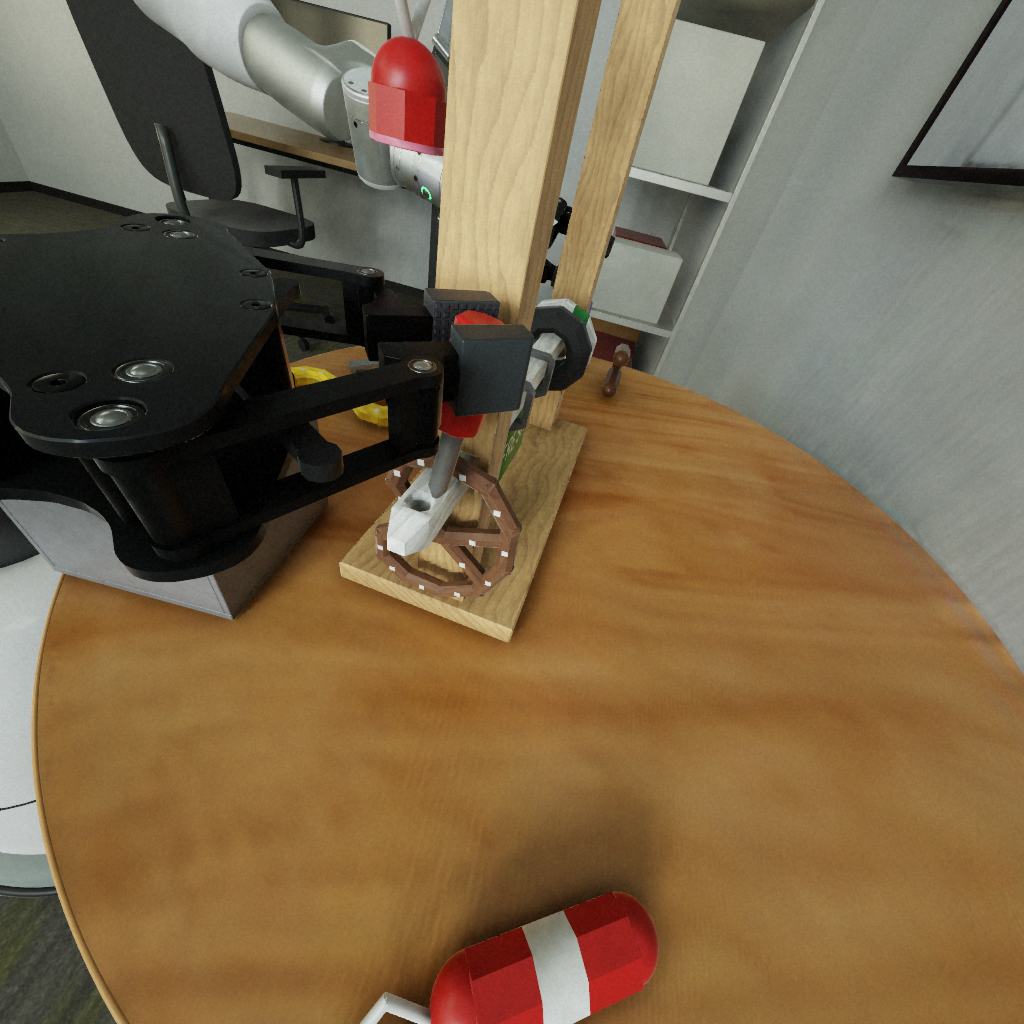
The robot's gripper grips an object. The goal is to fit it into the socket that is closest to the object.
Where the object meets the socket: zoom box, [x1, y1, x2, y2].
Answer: [380, 420, 500, 540]
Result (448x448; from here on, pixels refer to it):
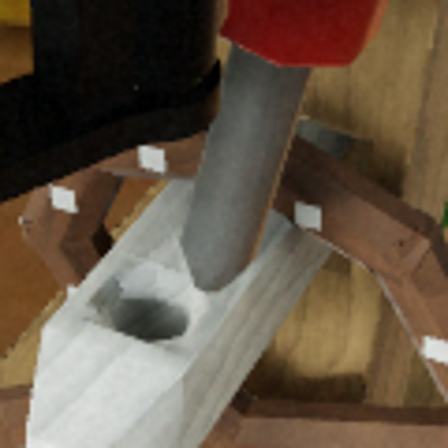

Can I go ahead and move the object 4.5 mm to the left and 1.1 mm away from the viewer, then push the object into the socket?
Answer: No. Swing the object's tail end 8 deg to the left, pivoting on its bottom. Then make that move, and slide it straight in.
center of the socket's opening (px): [152, 302]
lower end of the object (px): [207, 284]
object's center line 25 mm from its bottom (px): [277, 41]
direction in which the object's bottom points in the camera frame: [-0.32, 0.71, 0.62]
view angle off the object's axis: 50 deg
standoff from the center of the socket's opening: 3.5 mm
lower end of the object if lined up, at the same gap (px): [154, 272]
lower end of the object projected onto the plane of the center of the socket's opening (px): [204, 315]
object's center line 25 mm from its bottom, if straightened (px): [230, 34]
